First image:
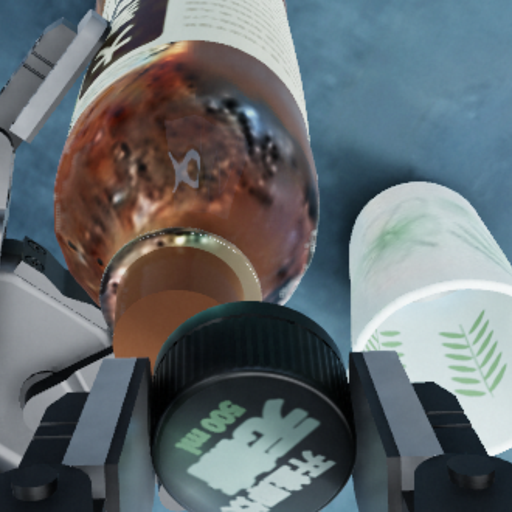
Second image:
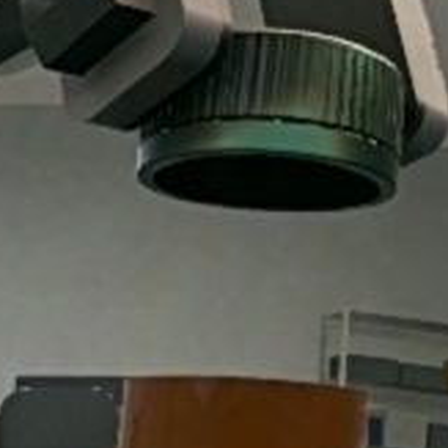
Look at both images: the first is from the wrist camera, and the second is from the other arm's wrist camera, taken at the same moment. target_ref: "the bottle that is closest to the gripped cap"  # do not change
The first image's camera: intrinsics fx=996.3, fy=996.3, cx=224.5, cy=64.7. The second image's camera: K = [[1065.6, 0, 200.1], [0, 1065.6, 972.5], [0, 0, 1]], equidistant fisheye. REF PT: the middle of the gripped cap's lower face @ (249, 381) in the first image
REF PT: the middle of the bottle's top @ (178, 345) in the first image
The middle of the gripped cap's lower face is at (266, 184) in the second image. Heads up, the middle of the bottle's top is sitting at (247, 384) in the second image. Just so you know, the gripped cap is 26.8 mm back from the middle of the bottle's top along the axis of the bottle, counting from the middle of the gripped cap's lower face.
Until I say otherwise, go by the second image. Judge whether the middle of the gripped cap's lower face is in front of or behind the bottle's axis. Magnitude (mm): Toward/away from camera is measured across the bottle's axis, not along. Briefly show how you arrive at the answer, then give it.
The second image: leading end at (266, 184), bottle at (247, 384)
The first image: leading end at (249, 381), bottle at (178, 345)
Let g be the gap along the axis, d the offset away from the second image's camera, and s the offset to the right in the second image
s ≈ 1.0 mm
In the second image it looks 25.7 mm out along the axis: 1.0 g - 0.05 d = 25.7
In the first image it looks 4.4 mm out along the axis: 0.61 g - 0.65 d + 0.45 s = 4.4
Solving: g = 26.6 mm, d = 18.9 mm
Final answer: 18.9 mm behind
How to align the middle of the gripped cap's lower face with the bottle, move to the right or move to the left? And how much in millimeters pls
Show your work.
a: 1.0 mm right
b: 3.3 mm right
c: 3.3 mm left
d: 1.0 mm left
Leading end at (266, 184), bottle at (247, 384)
Gap along the axis ≈ 26.8 mm
Pushed straight on, it lands at (256, 392)
Its miss has a component of 9.3 px to the right
Scale that way ≈ 9.03 px/mm
Offset = 9.3 / 9.03 = 1.0 mm
Final answer: d
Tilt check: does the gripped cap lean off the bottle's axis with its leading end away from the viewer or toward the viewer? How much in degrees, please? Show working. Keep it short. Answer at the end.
Leading end at (266, 184)
10 mm back along its center line: (270, 111)
If it were straight, that would be at (270, 111)
The difference has a component of 0.4 px away from the viewer
At about 2.31 px/mm, that's 0.4 / 2.31 = 0.2 mm
Its rear end leans asin(0.2 / 10) = 1° that way, so its leading end points toward the viewer
Final answer: 1 degree toward
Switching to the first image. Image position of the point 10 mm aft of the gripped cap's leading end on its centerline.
(250, 425)
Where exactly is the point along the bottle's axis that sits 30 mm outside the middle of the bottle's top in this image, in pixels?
(166, 464)
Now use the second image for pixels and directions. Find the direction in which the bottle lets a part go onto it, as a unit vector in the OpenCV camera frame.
[-0.04, 0.88, 0.48]
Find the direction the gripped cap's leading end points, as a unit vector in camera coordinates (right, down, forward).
[-0.05, 0.88, 0.47]
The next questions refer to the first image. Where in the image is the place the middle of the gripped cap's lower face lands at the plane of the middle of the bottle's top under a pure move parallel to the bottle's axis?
(248, 283)
